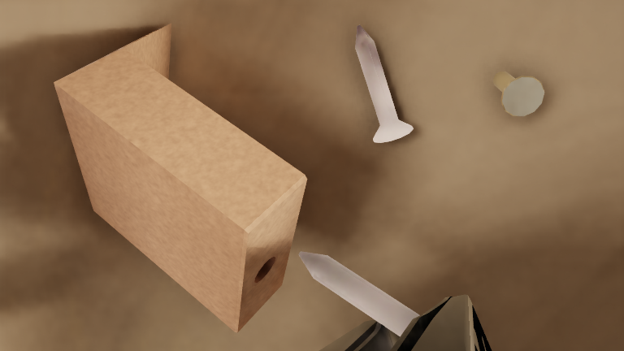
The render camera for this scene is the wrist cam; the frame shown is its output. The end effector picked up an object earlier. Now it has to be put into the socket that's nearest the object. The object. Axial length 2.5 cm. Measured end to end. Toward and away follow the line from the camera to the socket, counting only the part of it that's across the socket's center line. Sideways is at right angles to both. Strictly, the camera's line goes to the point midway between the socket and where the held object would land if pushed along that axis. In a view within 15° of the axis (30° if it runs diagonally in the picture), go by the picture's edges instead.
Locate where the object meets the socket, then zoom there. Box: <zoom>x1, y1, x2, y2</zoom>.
<zoom>220, 131, 440, 351</zoom>
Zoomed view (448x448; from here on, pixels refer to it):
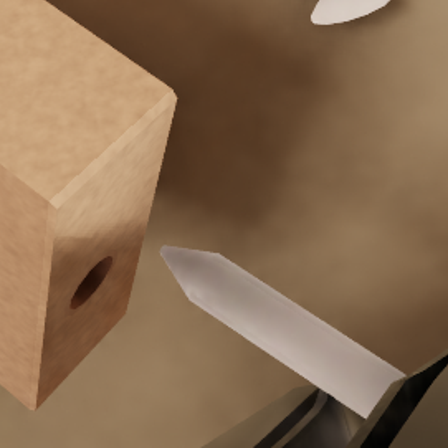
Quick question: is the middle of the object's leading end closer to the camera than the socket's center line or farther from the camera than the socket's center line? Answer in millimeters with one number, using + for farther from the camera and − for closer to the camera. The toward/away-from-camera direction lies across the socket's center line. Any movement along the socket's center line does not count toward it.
+2
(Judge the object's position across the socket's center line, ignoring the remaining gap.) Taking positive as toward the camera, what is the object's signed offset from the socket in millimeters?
-2 mm
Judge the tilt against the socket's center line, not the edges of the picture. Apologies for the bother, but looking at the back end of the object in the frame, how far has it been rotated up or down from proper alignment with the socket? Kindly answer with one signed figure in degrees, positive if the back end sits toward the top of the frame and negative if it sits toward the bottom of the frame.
+3°
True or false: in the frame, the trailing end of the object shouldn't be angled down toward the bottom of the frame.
False
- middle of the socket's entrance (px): (91, 282)
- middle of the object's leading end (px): (162, 248)
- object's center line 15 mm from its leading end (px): (323, 355)
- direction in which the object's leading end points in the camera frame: [-0.81, -0.48, 0.34]
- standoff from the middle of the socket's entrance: 2 mm
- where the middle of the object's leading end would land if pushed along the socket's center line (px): (140, 232)
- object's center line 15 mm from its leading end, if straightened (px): (317, 366)
